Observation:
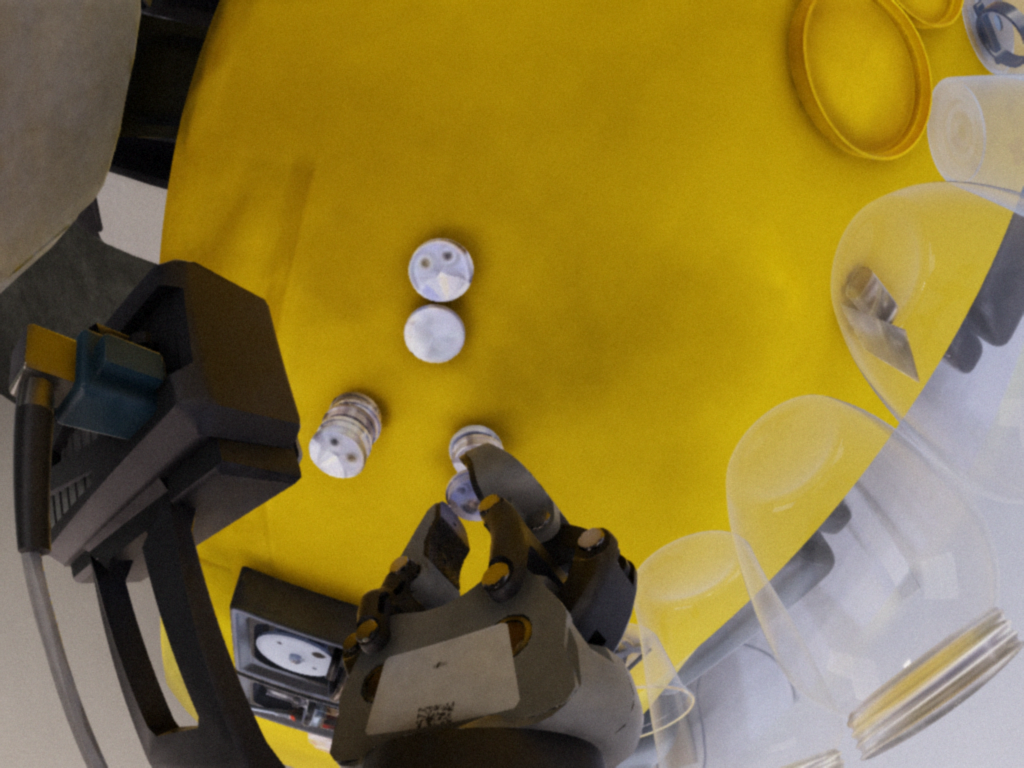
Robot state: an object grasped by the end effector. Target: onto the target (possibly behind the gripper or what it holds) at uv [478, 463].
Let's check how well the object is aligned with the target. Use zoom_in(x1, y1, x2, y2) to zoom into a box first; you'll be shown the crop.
zoom_in(430, 420, 550, 540)
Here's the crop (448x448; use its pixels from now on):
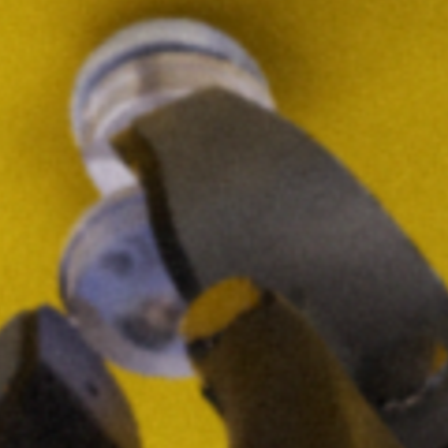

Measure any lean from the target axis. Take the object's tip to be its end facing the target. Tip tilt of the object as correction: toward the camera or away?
As correction, the tip should be tilted 5.4° toward the camera.

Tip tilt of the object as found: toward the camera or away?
As found, the tip is tilted 5.4° away from the camera.

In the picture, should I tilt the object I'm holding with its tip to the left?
No

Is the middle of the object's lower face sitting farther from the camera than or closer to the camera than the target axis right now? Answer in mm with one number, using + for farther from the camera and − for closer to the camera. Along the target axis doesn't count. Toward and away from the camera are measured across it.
-1.6
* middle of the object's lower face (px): [171, 267]
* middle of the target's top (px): [180, 163]
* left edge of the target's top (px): [87, 158]
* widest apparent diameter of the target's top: 185 px
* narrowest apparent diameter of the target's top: 142 px
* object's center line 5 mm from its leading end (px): [172, 293]
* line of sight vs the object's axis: 37.1°
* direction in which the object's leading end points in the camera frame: [-0.10, -0.41, 0.91]
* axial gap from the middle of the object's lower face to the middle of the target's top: 21.3 mm
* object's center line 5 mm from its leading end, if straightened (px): [169, 296]
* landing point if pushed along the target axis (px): [176, 152]
